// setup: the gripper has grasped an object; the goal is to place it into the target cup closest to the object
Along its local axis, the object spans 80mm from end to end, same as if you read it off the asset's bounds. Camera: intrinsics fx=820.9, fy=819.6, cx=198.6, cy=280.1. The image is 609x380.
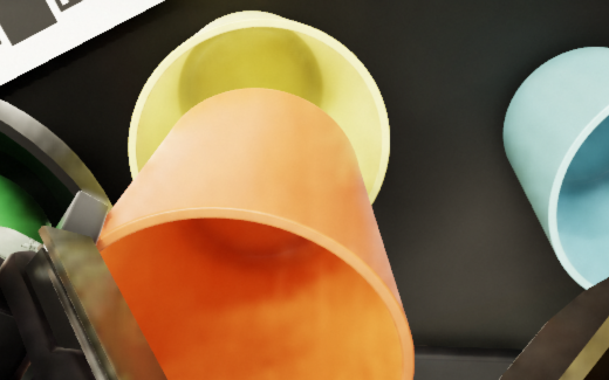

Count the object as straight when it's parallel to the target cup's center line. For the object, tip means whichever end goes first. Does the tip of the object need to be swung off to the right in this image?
No.
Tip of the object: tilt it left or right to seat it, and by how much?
Left by 8.5°
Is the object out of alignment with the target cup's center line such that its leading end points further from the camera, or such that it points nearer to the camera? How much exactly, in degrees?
nearer, 8.4°
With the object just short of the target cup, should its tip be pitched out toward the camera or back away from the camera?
Back away from the camera
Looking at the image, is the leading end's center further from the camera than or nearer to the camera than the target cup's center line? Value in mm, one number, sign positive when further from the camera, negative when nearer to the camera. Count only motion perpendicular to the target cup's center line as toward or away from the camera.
4.4
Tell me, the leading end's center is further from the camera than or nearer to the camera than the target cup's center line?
further
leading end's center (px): [257, 179]
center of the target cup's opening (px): [258, 153]
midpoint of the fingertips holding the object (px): [226, 306]
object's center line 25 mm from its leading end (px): [249, 226]
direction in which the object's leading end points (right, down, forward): [0.14, -0.59, 0.80]
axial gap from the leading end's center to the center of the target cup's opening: 10.8 mm
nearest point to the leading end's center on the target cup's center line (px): [260, 164]
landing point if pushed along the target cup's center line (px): [256, 167]
